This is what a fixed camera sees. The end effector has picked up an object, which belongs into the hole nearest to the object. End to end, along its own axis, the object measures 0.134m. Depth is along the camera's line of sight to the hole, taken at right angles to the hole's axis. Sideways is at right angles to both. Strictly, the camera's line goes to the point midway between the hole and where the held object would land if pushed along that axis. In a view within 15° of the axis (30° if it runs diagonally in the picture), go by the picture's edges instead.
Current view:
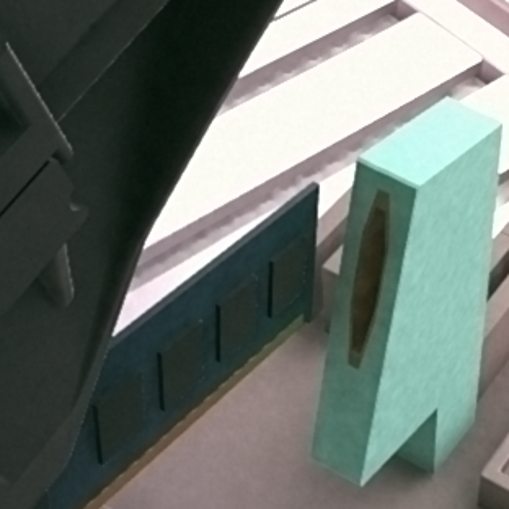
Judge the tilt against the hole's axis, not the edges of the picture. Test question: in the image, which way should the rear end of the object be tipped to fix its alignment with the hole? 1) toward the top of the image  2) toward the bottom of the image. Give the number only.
1
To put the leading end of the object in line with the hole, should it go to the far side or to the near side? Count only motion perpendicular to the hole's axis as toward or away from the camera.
near side
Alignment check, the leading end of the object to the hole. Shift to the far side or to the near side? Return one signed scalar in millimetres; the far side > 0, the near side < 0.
-3.1
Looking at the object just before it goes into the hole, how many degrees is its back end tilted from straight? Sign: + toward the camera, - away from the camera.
-6°
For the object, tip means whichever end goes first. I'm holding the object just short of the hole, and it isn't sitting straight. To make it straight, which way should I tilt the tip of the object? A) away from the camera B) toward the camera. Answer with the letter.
A
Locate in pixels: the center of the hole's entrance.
(367, 283)
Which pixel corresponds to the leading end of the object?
(312, 251)
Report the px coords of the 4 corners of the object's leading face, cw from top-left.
(313, 181), (320, 184), (312, 316), (305, 313)
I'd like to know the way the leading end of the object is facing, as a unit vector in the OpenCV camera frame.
[0.49, -0.53, 0.69]
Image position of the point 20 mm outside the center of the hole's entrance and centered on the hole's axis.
(299, 339)
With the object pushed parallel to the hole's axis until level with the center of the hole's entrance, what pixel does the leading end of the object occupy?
(321, 245)
